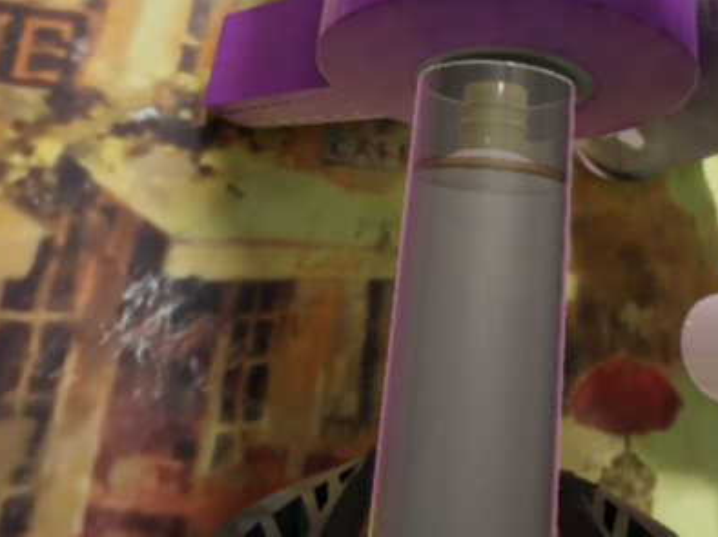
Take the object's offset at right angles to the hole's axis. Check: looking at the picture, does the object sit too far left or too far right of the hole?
Too far left
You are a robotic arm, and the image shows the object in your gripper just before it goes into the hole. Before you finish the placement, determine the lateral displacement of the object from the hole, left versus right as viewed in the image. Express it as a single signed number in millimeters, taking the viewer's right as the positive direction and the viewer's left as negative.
-2.0 mm
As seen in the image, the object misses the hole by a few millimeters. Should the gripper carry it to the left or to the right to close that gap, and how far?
To the right, 2.0 mm
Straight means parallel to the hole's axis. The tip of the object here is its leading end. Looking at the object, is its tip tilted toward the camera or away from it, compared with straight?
toward
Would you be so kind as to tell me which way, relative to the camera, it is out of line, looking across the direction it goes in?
Toward the camera
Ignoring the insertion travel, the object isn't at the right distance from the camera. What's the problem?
It's too close to the camera.
